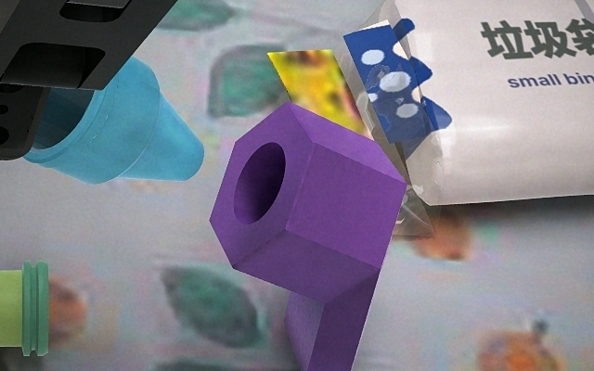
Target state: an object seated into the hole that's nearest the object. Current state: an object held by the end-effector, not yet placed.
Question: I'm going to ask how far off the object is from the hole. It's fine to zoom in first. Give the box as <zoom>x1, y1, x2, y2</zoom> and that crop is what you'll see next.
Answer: <zoom>50, 10, 390, 350</zoom>
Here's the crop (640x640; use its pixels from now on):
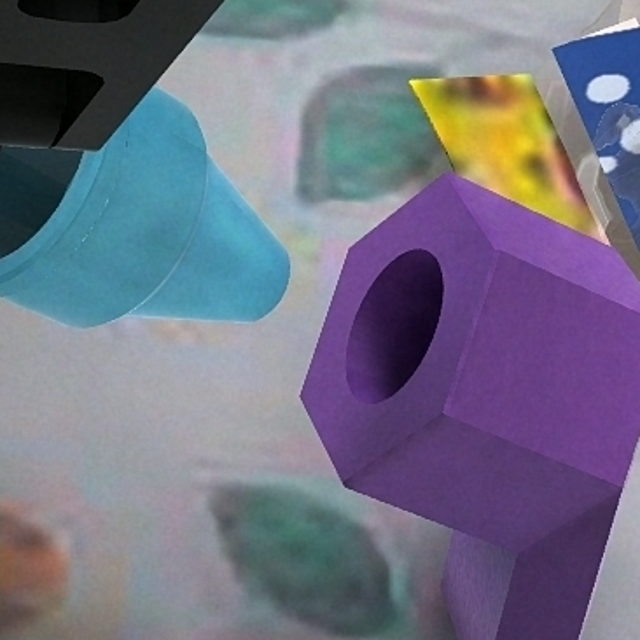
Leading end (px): (263, 284)
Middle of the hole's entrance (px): (393, 326)
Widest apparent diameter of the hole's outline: 165 px
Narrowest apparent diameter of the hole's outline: 80 px
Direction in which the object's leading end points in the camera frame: [0.66, 0.35, 0.67]
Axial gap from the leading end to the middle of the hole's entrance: 21.5 mm
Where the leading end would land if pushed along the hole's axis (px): (396, 340)

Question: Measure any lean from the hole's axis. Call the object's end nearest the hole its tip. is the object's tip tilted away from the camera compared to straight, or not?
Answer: yes

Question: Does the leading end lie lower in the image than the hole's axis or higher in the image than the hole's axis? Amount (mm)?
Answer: Lower, 1.6 mm

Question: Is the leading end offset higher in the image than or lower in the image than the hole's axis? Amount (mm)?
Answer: Lower, 1.6 mm

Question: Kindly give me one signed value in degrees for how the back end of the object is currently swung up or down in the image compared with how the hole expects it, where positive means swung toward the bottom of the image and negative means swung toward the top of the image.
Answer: -3°

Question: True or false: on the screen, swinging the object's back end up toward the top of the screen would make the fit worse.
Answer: True

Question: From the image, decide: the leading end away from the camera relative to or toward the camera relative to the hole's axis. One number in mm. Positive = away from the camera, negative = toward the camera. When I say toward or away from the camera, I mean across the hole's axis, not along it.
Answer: -2.3

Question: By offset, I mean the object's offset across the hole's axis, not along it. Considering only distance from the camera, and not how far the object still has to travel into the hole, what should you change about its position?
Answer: Move it farther from the camera
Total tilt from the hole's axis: 12 deg
